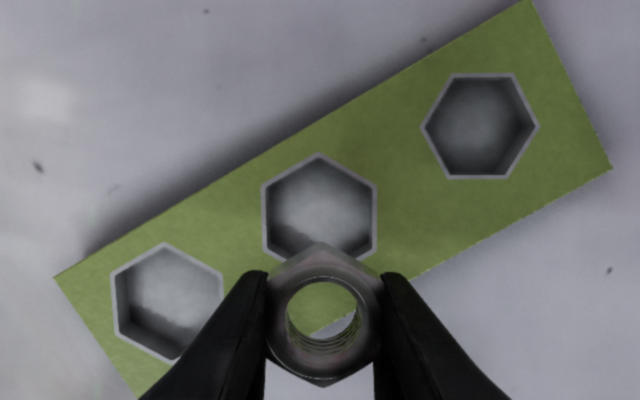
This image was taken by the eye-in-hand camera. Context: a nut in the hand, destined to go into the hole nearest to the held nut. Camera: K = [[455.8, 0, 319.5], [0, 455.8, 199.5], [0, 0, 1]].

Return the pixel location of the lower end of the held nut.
[321, 302]
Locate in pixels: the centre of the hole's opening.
[319, 218]
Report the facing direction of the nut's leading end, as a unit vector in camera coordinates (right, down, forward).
[-0.01, -0.07, 1.00]
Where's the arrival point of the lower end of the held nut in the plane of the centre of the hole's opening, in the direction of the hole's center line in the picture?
[321, 268]
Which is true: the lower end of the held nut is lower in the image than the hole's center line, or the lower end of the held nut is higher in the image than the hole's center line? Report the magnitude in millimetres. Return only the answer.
lower, 13 mm
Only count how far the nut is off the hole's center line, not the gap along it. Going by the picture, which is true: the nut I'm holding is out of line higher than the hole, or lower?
lower
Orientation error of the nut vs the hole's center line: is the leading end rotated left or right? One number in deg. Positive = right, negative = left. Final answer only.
-0.9
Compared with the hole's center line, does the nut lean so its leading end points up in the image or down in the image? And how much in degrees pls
down, 4.6 degrees
